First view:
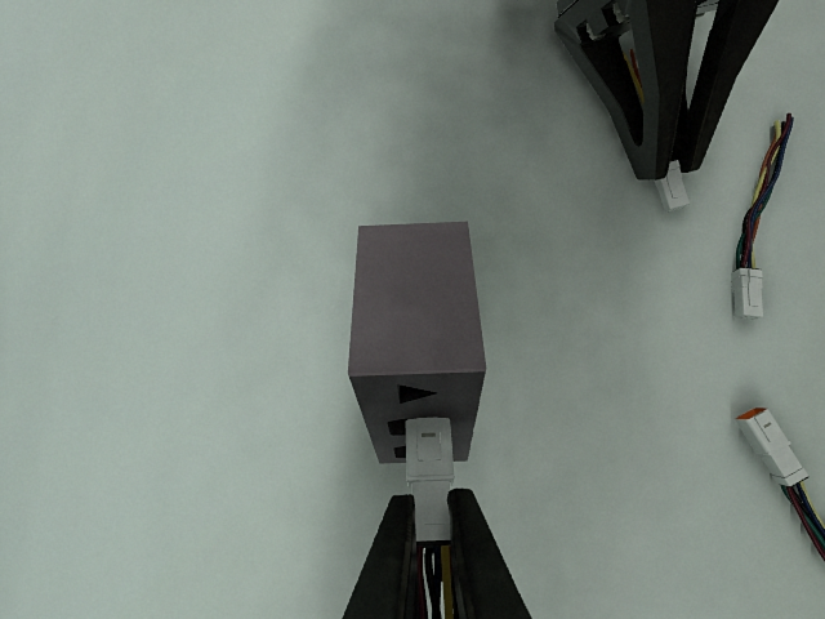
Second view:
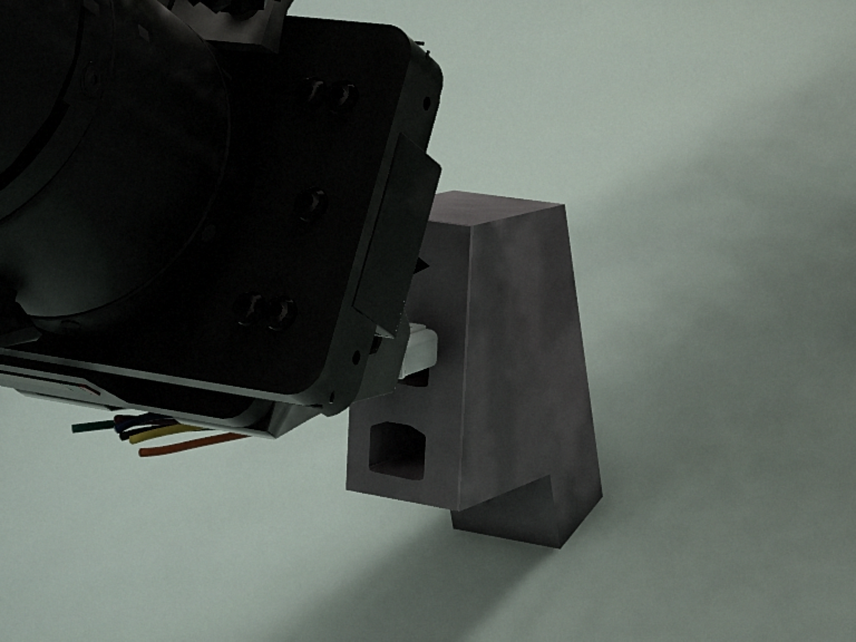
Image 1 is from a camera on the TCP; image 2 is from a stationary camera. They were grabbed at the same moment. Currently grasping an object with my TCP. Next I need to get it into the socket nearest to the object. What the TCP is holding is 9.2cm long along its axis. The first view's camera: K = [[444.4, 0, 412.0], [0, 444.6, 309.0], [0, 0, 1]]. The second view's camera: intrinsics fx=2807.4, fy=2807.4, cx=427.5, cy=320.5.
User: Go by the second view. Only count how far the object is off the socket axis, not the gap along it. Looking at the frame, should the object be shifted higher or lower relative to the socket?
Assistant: Lower
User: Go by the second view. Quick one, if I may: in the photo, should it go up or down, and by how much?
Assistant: Down, 1.9 mm
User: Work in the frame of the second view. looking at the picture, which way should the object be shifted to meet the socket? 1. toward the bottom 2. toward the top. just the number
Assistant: 1
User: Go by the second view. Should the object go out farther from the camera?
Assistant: Yes
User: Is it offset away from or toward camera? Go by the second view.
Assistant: Toward
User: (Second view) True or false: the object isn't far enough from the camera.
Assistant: True
